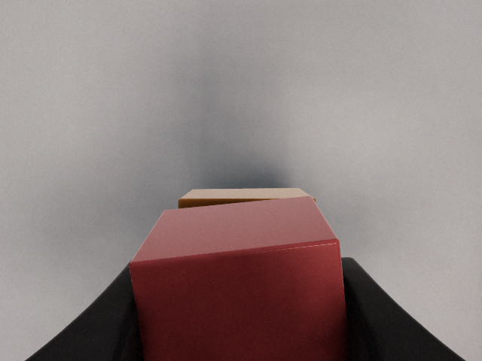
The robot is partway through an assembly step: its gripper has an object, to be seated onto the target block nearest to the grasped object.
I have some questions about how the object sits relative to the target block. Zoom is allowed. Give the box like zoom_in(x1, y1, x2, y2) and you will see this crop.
zoom_in(60, 101, 320, 361)
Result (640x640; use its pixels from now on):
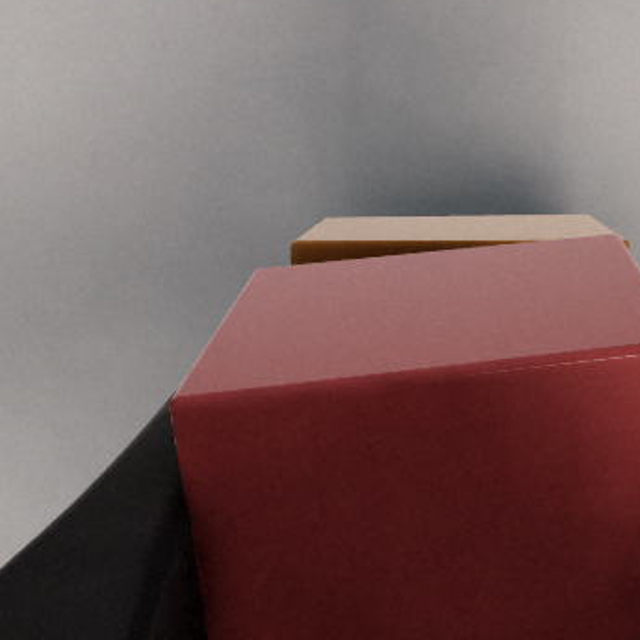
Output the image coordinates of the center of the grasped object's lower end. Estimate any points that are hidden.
[457, 422]
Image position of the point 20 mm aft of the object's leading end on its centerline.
[458, 499]
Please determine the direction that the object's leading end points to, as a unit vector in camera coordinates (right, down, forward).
[0.01, -0.18, 0.98]
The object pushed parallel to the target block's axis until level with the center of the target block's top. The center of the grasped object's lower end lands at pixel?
[457, 405]
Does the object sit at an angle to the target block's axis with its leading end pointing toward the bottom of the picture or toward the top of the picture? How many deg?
7 deg up
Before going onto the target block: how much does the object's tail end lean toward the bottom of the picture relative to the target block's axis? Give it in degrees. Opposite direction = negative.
7
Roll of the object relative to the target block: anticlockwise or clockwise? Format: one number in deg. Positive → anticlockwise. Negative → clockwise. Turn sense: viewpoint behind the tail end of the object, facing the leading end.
7
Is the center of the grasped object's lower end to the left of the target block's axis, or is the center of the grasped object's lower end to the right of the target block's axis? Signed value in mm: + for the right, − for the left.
-0.5
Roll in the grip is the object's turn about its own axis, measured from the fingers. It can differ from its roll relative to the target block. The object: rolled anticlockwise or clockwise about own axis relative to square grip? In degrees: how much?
8 deg anticlockwise
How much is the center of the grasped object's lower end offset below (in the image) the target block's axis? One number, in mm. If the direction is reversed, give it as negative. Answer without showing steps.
-0.4
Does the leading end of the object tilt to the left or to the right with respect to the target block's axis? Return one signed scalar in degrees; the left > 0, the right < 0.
0
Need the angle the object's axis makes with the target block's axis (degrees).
7
